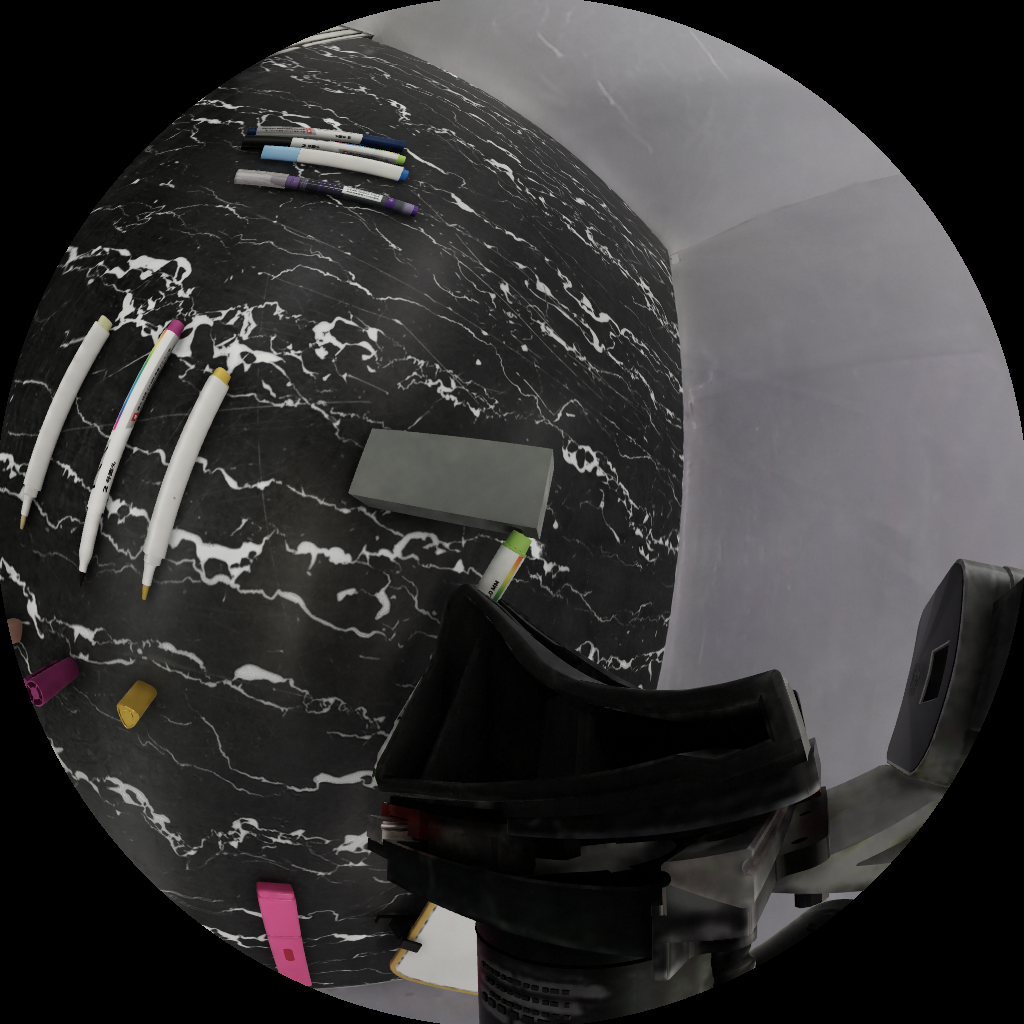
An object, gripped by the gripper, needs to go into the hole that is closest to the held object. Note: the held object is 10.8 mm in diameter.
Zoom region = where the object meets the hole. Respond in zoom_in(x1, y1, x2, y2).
zoom_in(470, 500, 590, 620)
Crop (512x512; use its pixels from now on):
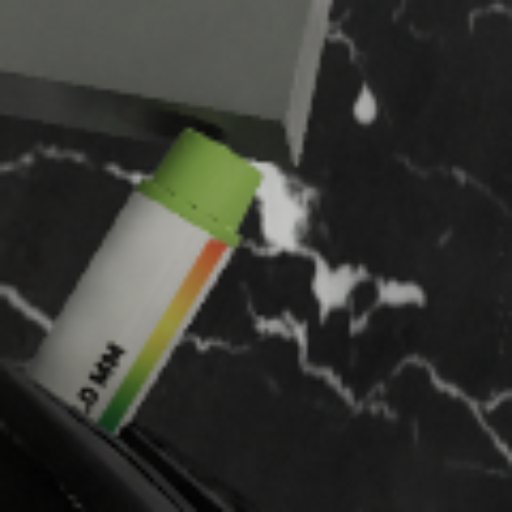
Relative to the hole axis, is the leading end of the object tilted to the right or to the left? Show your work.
Leading end at (225, 150)
20 mm back along its center line: (115, 333)
If it were straight, that would be at (179, 359)
The difference has a component of 68.6 px to the left
At about 10.86 px/mm, that's 68.6 / 10.86 = 6.3 mm
Its rear end leans asin(6.3 / 20) = 18° that way, so its leading end points to the right
Final answer: right
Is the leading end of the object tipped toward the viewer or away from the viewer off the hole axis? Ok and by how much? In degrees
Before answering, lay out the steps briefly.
If it were straight, the object would be seen about 78° from end-on
It's seen about 86° from end-on
Its rear end leans 86 - 78 = 8° away from the viewer, so its leading end points toward the viewer
Final answer: 8 degrees toward
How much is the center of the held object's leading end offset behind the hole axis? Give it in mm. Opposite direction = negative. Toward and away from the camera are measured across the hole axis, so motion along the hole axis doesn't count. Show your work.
Leading end at (225, 150), hole at (172, 125)
Gap along the axis ≈ 3.2 mm
Pushed straight in, it lands at (232, 117)
Its miss has a component of 20.3 px toward the viewer
Scale that way ≈ 2.36 px/mm
Offset = 20.3 / 2.36 = 8.6 mm
Final answer: -8.6
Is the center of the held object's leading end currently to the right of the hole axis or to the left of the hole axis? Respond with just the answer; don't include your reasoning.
right
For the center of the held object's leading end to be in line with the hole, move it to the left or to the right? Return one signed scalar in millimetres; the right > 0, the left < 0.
-5.6
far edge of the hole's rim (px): (170, 137)
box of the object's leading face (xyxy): [185, 126, 266, 175]
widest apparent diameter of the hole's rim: 118 px
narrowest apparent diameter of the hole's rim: 26 px
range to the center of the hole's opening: 15.1 cm
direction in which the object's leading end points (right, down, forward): [0.51, -0.85, 0.10]
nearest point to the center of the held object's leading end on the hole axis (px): (164, 156)
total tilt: 20 degrees
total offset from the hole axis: 10.3 mm
